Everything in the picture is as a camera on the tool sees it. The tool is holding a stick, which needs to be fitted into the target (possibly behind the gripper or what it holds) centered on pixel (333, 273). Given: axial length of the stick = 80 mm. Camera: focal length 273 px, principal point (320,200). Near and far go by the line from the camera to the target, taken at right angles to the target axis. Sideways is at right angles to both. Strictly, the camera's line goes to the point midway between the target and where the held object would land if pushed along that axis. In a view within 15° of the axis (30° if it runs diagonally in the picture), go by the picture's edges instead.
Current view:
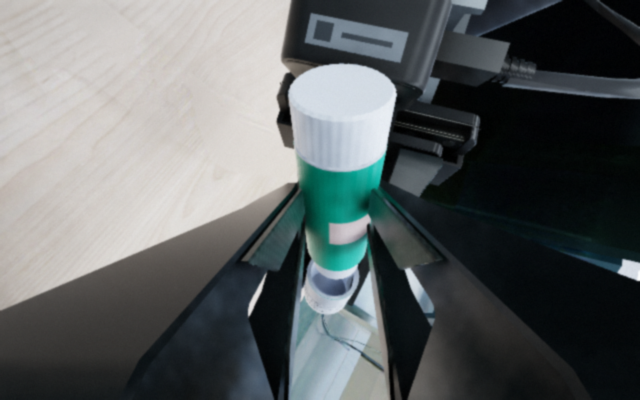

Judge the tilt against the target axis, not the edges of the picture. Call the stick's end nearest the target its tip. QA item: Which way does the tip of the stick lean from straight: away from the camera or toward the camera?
The tip leans 2° toward the camera.
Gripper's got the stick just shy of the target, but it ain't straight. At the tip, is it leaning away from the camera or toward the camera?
Toward
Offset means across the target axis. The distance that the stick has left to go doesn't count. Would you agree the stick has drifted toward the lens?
No
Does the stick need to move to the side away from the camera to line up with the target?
No
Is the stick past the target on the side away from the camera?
Yes
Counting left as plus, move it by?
-1.2 mm
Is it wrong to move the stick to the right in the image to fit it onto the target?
No
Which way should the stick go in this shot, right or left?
It should go right.
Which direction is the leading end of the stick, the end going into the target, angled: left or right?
right
